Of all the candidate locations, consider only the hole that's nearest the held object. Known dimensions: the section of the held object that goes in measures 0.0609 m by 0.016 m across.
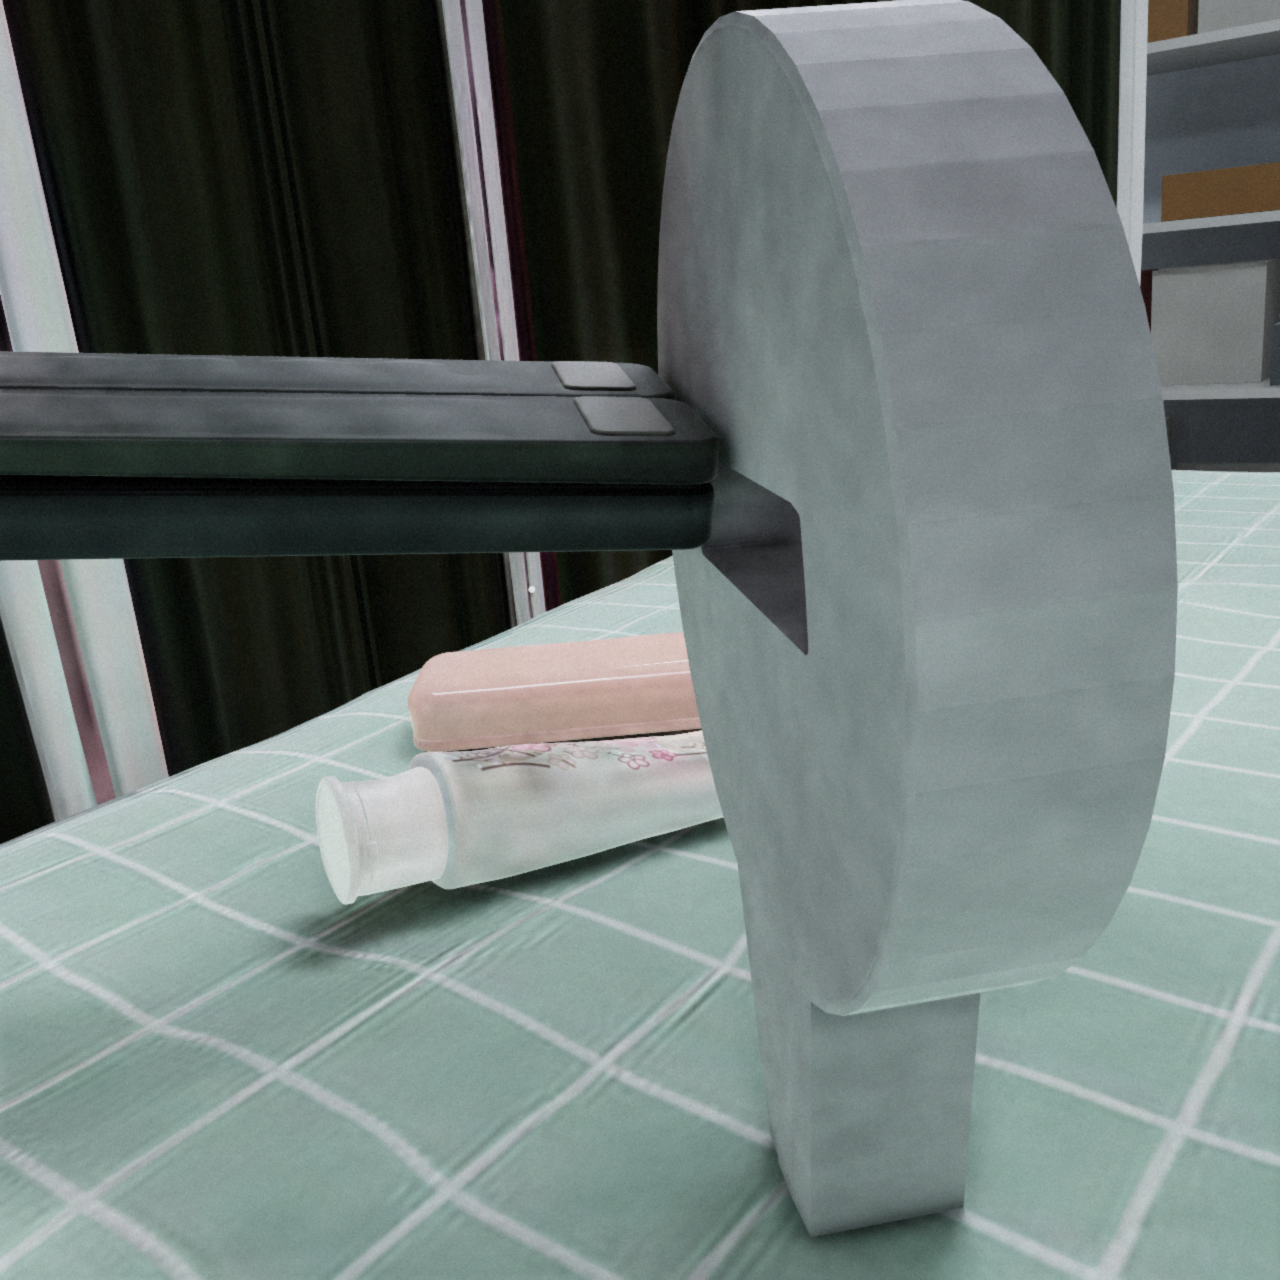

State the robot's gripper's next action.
Tilt the held object's back end 6° toward the bottom of the picture and 2° away from the viewer, pivoting on its leading end. Roll it 8° anticlockwise, as seen from its back end. Shift the held object 14.2 mm toward the bottom of the picture and 26.5 mm toward the viewer. Then push it straight in.

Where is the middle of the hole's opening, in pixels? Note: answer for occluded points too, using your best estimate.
(741, 535)

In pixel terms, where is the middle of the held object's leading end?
(679, 444)

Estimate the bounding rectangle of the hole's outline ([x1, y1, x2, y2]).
[693, 446, 808, 658]

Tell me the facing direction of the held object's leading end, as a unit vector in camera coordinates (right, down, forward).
[0.98, -0.02, 0.17]

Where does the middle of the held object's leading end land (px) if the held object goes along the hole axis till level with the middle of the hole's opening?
(696, 442)
